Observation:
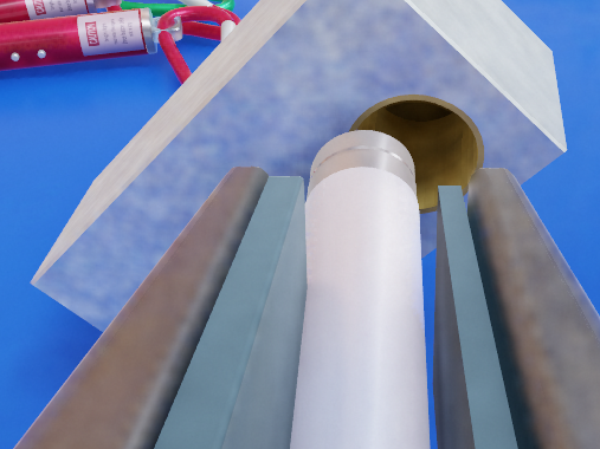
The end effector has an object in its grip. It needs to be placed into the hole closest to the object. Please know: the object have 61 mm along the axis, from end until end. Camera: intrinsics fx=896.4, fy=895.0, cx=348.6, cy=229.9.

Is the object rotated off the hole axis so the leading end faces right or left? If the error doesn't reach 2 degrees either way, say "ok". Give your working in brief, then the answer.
Leading end at [362, 166]
30 mm back along its center line: [348, 359]
If it were straight, that would be at [328, 345]
The difference has a component of 21.9 px right
At about 11.13 px/mm, that's 21.9 / 11.13 = 2.0 mm
Its rear end leans asin(2.0 / 30) = 4° that way, so its leading end points left
So: left

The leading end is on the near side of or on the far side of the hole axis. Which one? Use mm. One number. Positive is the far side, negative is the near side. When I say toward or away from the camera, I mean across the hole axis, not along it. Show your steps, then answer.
Leading end at [362, 166], hole at [412, 157]
Gap along the axis ≈ 9.8 mm
Pushed straight in, it lands at [371, 124]
Its miss has a component of 26.2 px to the near side
Scale that way ≈ 6.84 px/mm
Offset = 26.2 / 6.84 = 3.8 mm
So: -3.8

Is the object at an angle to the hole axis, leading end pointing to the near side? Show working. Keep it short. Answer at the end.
If it were straight, the object would be seen about 33° from end-on
It's seen about 36° from end-on
Its rear end leans 36 - 33 = 3° to the far side, so its leading end points to the near side
So: yes

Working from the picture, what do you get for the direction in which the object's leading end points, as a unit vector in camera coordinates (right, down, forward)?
[0.05, -0.64, 0.77]

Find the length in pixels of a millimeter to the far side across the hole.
6.7
